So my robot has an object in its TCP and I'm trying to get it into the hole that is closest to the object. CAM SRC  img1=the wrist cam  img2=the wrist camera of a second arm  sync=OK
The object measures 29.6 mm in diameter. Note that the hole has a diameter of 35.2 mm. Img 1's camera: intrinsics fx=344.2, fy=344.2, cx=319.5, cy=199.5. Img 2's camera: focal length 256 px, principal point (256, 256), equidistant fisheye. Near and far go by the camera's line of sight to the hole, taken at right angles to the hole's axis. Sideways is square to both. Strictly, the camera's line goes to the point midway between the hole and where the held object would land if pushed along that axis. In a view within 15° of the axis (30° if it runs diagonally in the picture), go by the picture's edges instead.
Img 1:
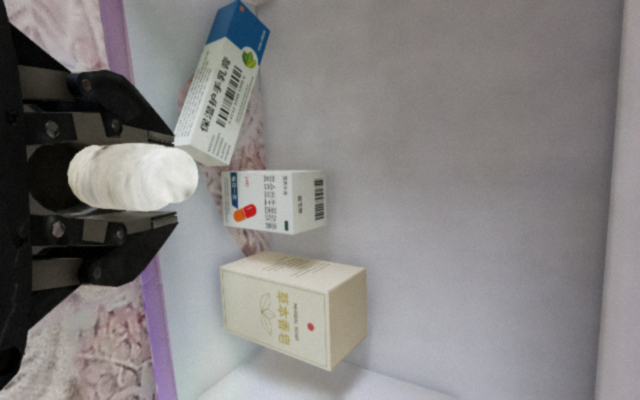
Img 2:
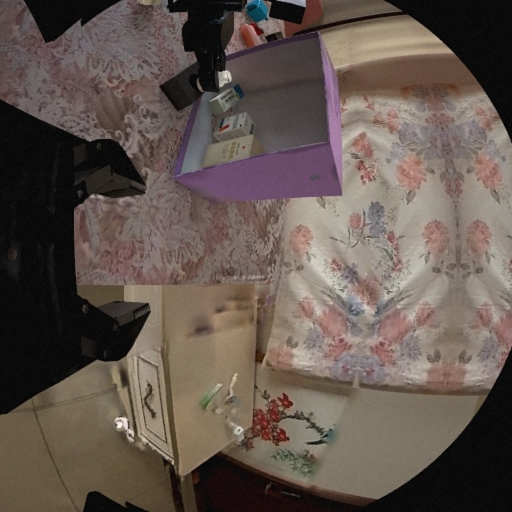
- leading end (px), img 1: (100, 176)
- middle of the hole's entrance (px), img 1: (74, 176)
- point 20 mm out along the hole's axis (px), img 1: (91, 177)
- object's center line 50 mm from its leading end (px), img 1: (169, 175)
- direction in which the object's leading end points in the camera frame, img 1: [-0.87, -0.03, 0.50]
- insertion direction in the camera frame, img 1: [-0.79, -0.05, 0.62]
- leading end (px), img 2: (200, 84)
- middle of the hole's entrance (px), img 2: (196, 82)
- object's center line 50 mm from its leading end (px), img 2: (225, 76)
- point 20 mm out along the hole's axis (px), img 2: (204, 77)
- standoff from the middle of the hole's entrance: 3.4 mm
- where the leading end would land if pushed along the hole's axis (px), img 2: (199, 85)
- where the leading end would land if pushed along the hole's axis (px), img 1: (97, 176)
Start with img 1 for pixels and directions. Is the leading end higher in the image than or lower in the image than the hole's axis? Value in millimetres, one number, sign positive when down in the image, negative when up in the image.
-0.3
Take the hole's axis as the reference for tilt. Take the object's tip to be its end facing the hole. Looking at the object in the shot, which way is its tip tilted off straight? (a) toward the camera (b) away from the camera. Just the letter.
a
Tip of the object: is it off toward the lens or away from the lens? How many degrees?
Toward the lens, 8°
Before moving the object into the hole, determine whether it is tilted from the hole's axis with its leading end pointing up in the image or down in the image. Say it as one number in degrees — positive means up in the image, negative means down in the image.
-1
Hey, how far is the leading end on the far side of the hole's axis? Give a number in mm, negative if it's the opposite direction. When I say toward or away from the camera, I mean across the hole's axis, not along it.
+9.5
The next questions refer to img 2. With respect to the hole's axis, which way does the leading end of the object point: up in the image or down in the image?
up
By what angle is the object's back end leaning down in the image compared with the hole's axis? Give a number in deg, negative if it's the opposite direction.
+7
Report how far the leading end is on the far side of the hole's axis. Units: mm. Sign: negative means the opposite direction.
+3.8
